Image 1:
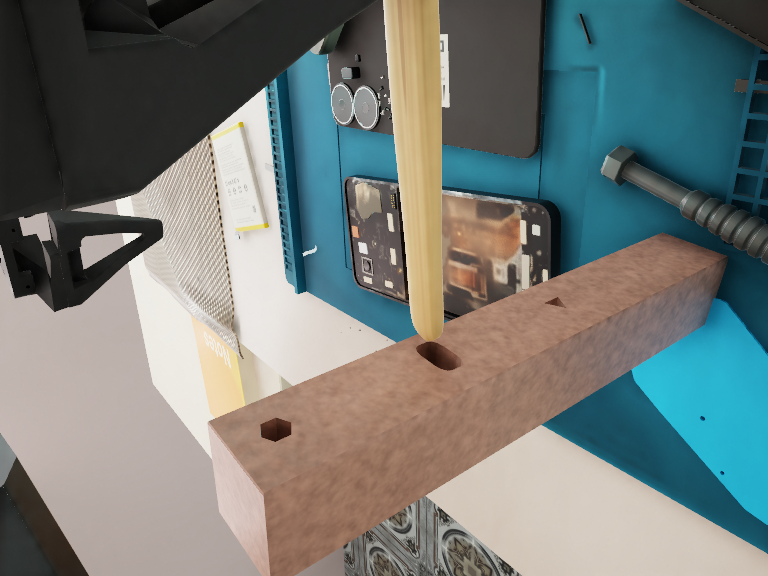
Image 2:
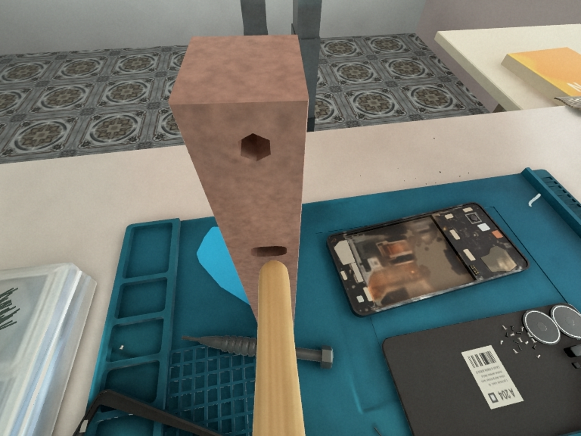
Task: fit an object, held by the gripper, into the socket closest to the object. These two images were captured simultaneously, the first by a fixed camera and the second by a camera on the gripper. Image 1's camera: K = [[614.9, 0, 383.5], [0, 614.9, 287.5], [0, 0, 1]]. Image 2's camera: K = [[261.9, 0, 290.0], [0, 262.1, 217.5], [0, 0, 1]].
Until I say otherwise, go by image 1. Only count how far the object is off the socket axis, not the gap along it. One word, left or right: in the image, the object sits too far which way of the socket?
left
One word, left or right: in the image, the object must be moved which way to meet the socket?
right
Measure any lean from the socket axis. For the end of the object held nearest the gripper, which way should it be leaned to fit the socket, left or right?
right
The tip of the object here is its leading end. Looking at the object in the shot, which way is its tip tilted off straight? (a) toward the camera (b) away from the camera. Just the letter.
b
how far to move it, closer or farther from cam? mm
farther, 1 mm
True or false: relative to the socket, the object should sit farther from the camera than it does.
True
